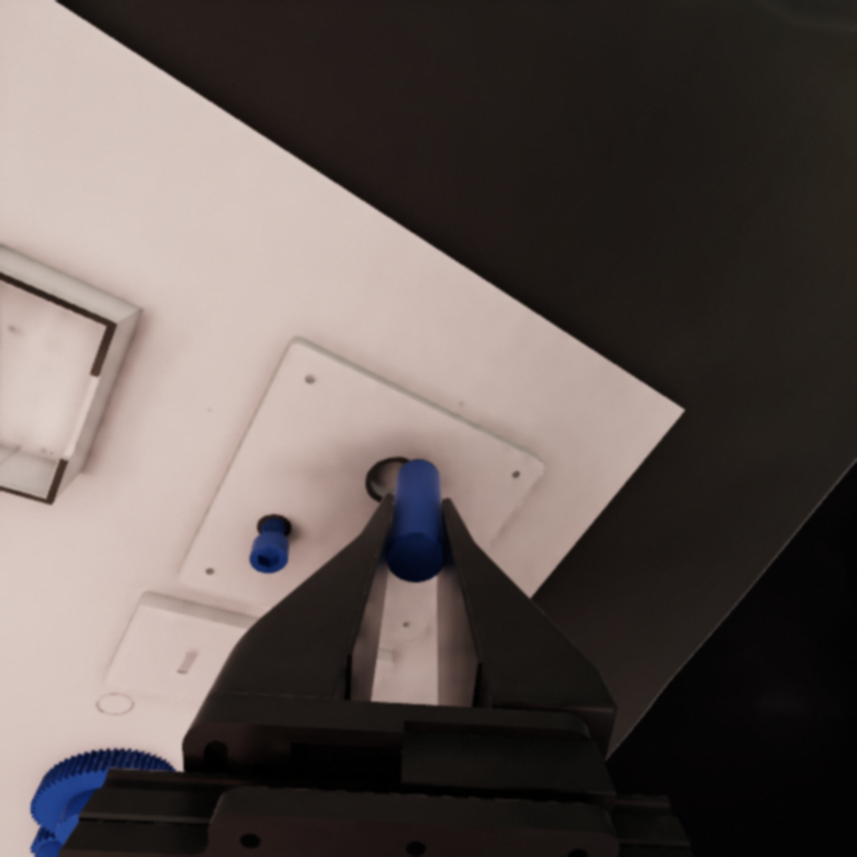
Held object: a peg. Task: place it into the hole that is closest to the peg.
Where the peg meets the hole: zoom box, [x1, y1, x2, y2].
[330, 390, 560, 620]
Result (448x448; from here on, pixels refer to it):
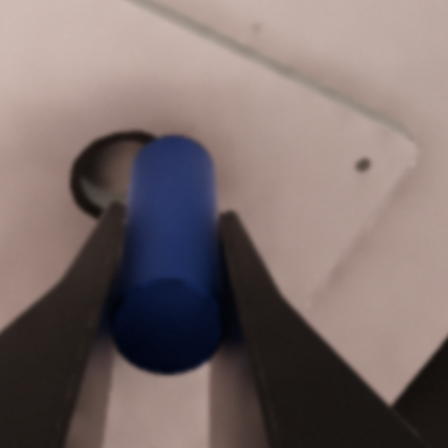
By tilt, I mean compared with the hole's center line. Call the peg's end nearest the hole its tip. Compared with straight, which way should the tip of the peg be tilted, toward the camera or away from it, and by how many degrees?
Toward the camera, 9°
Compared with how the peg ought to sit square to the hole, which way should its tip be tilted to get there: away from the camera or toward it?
Toward it
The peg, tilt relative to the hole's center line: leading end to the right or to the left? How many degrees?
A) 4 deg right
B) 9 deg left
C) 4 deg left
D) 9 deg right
D
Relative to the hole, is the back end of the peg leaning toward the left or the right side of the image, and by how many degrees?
Toward the left side, 9 degrees
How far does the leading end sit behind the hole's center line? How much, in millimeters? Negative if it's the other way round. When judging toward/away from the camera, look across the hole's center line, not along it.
-3.0
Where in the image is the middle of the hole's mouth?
(124, 178)
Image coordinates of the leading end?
(173, 172)
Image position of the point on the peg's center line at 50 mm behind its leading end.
(168, 331)
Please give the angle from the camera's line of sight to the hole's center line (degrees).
34 deg
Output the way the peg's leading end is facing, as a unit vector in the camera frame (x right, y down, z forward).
[-0.01, -0.34, 0.94]
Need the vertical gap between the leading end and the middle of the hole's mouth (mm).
7.1 mm
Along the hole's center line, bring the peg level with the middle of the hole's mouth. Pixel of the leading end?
(167, 153)
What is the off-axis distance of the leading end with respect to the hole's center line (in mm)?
9.9 mm
